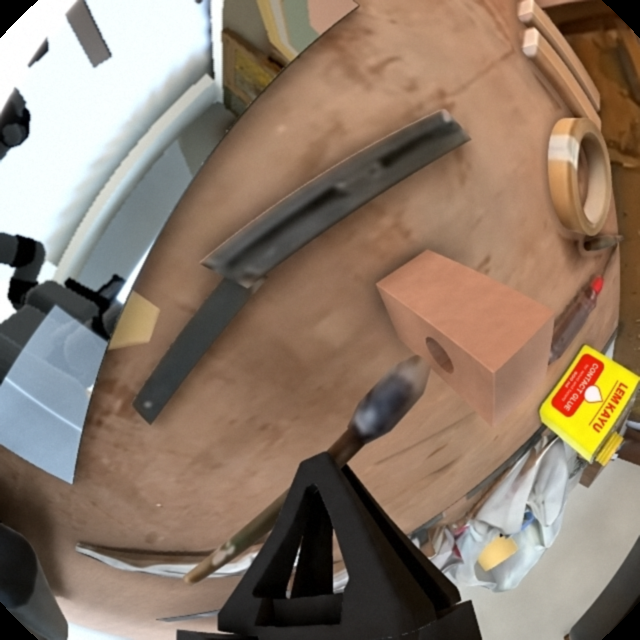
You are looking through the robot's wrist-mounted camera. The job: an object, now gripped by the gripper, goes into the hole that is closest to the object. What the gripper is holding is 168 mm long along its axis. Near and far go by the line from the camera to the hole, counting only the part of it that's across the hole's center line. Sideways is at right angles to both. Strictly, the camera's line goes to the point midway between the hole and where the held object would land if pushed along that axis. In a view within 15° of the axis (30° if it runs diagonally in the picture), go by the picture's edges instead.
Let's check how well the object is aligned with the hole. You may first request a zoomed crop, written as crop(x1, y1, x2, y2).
crop(250, 260, 500, 510)
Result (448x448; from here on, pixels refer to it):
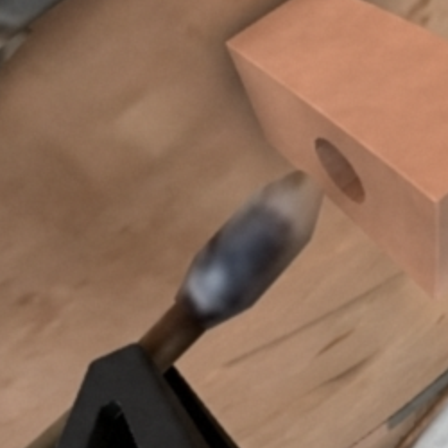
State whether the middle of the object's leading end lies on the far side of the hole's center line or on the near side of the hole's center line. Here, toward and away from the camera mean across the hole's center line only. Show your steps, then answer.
Leading end at (310, 181), hole at (339, 171)
Gap along the axis ≈ 8.1 mm
Pushed straight in, it lands at (336, 161)
Its miss has a component of 3.0 px to the near side
Scale that way ≈ 1.25 px/mm
Offset = 3.0 / 1.25 = 2.4 mm
So: near side
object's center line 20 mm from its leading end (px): (254, 246)
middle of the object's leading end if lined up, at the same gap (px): (313, 190)
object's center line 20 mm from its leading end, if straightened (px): (241, 231)
